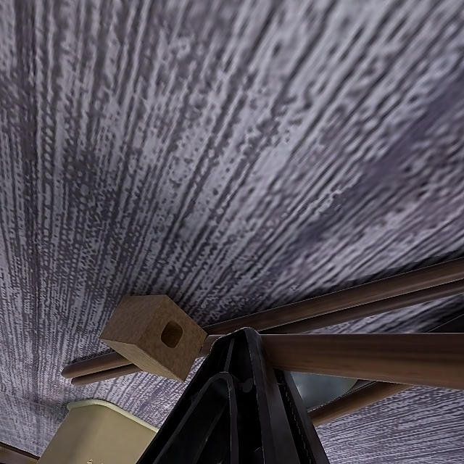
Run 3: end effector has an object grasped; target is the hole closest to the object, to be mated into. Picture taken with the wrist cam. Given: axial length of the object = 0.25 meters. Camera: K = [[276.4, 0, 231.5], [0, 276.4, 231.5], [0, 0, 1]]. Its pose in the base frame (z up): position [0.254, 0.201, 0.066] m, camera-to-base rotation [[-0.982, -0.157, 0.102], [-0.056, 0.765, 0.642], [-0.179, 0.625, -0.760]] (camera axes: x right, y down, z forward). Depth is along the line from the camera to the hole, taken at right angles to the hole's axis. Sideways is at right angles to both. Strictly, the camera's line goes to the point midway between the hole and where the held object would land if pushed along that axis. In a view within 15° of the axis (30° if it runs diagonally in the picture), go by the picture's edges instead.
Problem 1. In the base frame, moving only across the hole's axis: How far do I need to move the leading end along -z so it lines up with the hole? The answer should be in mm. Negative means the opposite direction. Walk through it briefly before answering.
Move toward the bottom of the picture ≈ -3.0 mm, along [-0.07, 0.47, 0.88]
Move to the far side ≈ 0.3 mm, along [-0.62, 0.67, -0.40]
z: -3.0 × 0.88 + 0.3 × -0.4 = -2.8 mm
Answer: 2.8
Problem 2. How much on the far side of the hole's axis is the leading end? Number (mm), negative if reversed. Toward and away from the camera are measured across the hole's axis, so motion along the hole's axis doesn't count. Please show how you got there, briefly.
Leading end at [210, 348], hole at [172, 334]
Gap along the axis ≈ 20.9 mm
Pushed straight in, it lands at [169, 342]
Its miss has a component of 0.6 px to the near side
Scale that way ≈ 2.18 px/mm
Offset = 0.6 / 2.18 = 0.3 mm
Answer: -0.3
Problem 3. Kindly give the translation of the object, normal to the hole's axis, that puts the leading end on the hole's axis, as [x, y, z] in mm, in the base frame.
[0.0, -1.2, -2.8]
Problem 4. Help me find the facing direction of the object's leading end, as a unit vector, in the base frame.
[0.68, 0.69, -0.25]
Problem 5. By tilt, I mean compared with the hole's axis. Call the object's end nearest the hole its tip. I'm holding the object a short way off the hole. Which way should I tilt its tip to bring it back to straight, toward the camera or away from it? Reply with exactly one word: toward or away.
toward
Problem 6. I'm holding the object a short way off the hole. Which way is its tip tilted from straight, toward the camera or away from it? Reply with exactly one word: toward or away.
away
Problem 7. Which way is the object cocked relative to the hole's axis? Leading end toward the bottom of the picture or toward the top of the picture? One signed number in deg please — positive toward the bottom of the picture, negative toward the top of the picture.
3
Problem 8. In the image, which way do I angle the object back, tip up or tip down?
Tip up
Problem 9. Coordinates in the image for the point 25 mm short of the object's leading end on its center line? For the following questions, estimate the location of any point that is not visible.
[270, 351]
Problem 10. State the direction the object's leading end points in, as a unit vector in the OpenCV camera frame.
[-0.66, 0.27, 0.71]
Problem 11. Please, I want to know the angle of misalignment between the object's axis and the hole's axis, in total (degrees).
9
